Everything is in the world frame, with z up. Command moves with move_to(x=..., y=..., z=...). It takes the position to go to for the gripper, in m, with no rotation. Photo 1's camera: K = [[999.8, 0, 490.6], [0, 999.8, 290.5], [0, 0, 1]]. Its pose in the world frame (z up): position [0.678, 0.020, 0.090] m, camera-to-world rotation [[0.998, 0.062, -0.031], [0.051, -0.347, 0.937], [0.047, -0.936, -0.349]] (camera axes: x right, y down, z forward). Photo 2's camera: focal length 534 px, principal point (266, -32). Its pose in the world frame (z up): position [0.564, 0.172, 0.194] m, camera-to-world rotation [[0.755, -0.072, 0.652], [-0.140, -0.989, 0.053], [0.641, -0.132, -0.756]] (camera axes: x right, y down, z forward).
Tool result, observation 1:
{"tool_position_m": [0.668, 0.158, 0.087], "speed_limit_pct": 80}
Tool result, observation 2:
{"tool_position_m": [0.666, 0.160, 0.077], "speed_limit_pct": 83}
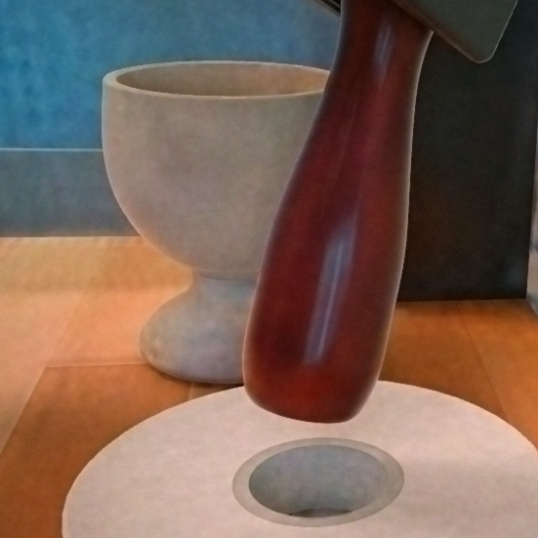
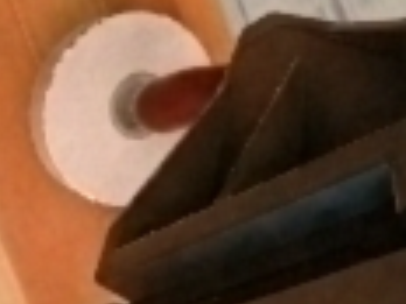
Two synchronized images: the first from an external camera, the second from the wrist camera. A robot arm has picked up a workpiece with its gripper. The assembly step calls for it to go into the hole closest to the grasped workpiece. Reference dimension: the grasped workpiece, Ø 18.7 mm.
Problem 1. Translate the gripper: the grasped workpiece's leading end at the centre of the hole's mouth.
move_to(x=0.668, y=0.160, z=0.065)

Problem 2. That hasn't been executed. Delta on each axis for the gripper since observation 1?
[-0.002, 0.002, -0.010]
